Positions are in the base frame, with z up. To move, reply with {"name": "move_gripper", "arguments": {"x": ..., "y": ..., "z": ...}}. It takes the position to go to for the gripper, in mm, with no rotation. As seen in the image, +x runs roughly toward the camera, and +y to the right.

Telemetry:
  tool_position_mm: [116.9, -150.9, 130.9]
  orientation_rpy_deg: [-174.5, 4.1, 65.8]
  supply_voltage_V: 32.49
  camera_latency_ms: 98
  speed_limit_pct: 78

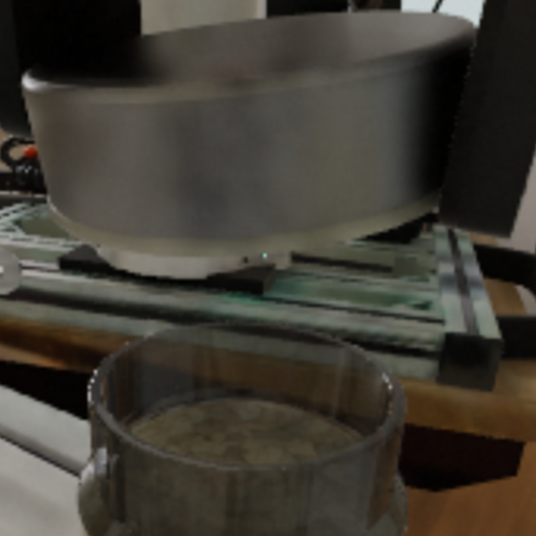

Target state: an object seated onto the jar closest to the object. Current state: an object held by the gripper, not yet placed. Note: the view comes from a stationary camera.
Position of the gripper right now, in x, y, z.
[116.9, -150.9, 130.9]
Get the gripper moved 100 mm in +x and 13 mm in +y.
{"name": "move_gripper", "arguments": {"x": 216.9, "y": -137.9, "z": 130.9}}
